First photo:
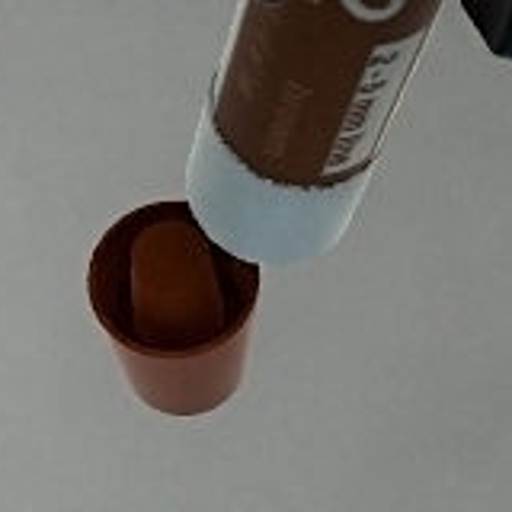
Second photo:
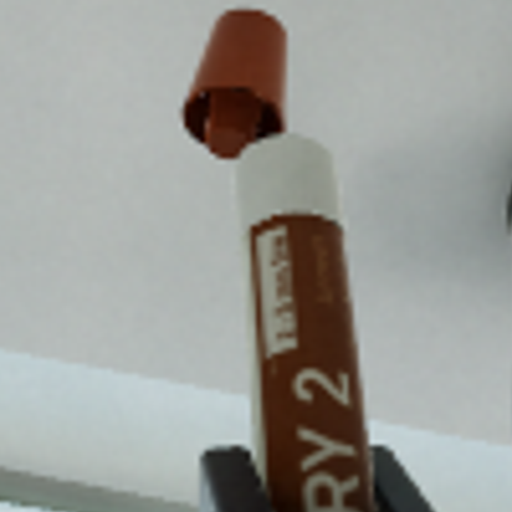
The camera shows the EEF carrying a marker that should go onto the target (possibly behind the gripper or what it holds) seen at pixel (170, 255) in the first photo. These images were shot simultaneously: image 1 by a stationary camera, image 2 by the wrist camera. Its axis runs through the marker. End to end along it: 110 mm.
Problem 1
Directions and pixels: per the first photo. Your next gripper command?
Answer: Tilt the marker's rear end 12° left, pivoting on its leading end. Move the marker 10.8 mm left and 2.9 mm closer to the camera. Then guide it straight on.
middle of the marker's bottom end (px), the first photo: [268, 193]
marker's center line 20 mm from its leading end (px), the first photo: [307, 90]
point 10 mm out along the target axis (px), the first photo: [164, 212]
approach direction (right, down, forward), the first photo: [0.04, 0.32, 0.95]
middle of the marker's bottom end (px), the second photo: [284, 167]
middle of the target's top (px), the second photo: [228, 145]
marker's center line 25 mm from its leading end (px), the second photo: [297, 288]
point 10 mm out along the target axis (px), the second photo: [219, 189]
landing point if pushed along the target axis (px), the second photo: [288, 138]
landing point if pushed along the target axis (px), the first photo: [269, 221]

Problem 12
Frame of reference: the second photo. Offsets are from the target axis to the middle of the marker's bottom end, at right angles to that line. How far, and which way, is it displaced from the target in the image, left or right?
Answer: 10.2 mm right

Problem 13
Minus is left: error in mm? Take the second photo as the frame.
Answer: 10.2 mm

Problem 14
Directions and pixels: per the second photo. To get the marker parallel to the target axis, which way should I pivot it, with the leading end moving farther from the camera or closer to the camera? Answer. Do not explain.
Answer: closer
